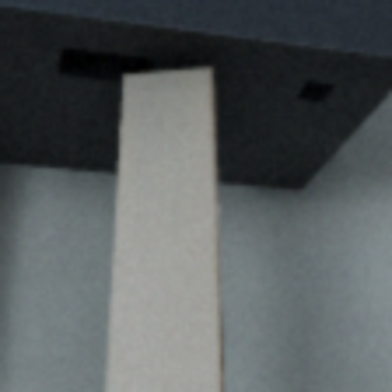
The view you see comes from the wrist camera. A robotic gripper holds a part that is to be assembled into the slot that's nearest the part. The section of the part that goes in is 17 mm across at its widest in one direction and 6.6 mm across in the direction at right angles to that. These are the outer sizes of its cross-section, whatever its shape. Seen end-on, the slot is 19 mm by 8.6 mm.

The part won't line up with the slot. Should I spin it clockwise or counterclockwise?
Spin it 19° clockwise.
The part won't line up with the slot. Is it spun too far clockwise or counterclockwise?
It's spun 19° too far counterclockwise.
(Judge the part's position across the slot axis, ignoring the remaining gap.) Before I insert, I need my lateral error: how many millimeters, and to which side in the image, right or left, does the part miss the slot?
12 mm, right
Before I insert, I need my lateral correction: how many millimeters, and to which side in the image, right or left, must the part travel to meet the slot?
12 mm, left
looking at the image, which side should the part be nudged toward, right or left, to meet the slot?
left
